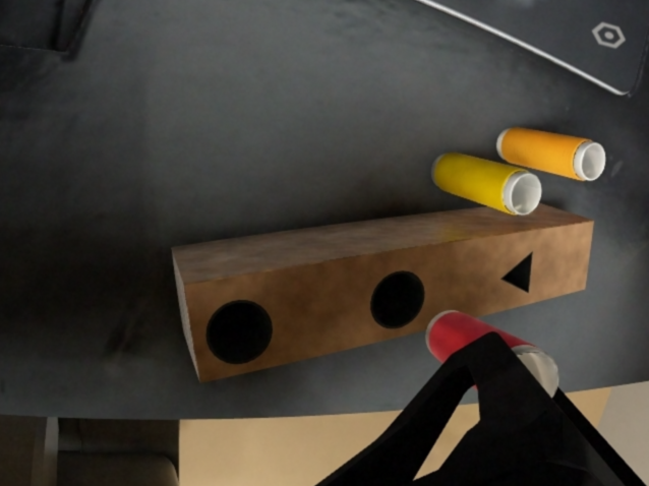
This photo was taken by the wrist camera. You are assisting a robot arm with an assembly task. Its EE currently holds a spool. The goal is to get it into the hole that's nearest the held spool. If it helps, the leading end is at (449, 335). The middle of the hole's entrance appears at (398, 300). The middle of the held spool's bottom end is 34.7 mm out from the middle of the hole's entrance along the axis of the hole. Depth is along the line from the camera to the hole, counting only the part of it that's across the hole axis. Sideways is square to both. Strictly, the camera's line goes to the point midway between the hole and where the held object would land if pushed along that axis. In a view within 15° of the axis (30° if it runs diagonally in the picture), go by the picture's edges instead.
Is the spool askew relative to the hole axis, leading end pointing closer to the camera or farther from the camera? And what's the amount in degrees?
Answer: Farther, 21°

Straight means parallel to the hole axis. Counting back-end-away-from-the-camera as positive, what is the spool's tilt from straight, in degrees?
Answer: -21 degrees

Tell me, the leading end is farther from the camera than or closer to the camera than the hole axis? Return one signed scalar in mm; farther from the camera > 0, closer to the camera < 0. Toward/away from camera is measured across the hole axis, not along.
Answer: 0.0
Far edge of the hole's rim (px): (416, 313)
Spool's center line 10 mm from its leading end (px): (459, 341)
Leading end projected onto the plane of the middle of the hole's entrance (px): (399, 299)
